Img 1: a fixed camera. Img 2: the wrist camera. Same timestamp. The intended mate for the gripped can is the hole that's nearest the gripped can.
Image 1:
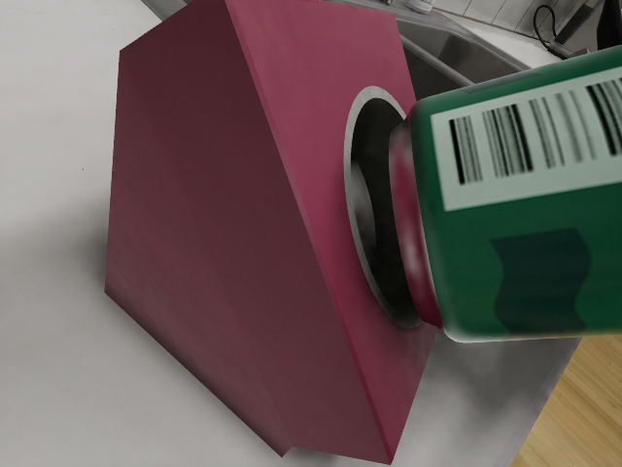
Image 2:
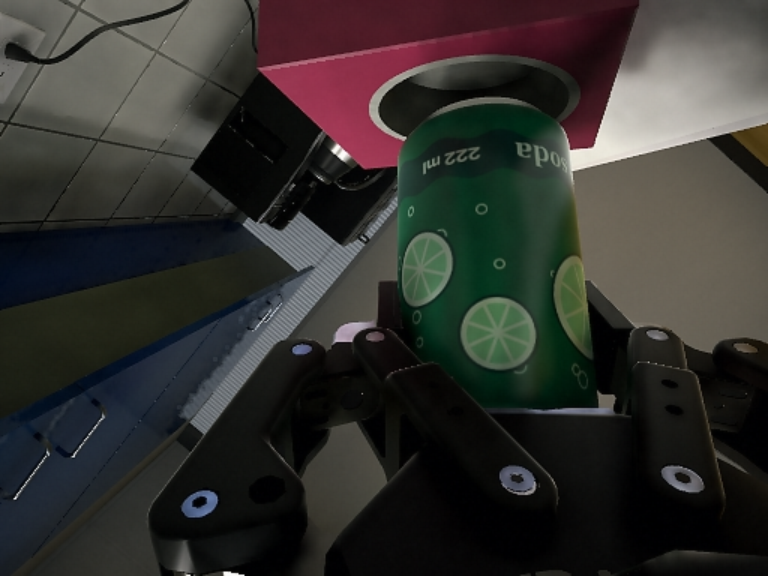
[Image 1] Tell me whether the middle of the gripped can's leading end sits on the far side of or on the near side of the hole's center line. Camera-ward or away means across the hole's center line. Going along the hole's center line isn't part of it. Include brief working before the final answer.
Image 1: leading end at [410, 225], hole at [402, 206]
Image 2: leading end at [479, 140], hole at [470, 110]
Let g be the gap along the axis, d the offset away from image 1's camera, and s the offset downward in image 1
s ≈ 5.3 mm
In image 1 it looks 1.1 mm out along the axis: 0.94 g + 0.33 d - 0.01 s = 1.1
In image 2 it looks 10.0 mm out along the axis: 0.91 g - 0.4 d + 0.08 s = 10.0
Solving: g = 5.4 mm, d = -11.8 mm
=> near side
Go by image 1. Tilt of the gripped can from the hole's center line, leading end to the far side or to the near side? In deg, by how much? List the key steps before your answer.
If it were straight, the gripped can would be seen about 71° from end-on
It's seen about 83° from end-on
Its tail end leans 83 - 71 = 12° to the far side, so its leading end points to the near side
=> near side, 12°
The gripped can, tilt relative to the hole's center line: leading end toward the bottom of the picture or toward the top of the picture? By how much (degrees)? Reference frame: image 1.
0°
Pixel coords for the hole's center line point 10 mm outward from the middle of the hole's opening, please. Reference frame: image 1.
[437, 200]
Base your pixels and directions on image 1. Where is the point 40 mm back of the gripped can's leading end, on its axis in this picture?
[596, 195]
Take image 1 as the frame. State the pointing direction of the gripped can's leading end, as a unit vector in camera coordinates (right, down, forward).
[-0.92, 0.16, 0.36]
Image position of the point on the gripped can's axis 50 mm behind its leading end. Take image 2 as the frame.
[486, 273]
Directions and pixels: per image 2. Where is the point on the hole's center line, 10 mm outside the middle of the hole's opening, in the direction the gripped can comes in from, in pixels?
[470, 140]
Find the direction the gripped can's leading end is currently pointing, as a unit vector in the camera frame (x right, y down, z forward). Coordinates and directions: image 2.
[0.01, -0.96, 0.29]
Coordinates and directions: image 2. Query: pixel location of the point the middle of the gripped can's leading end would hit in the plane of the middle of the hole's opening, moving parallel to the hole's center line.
[479, 125]
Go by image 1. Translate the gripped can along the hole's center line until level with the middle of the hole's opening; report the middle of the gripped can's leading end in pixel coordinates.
[390, 228]
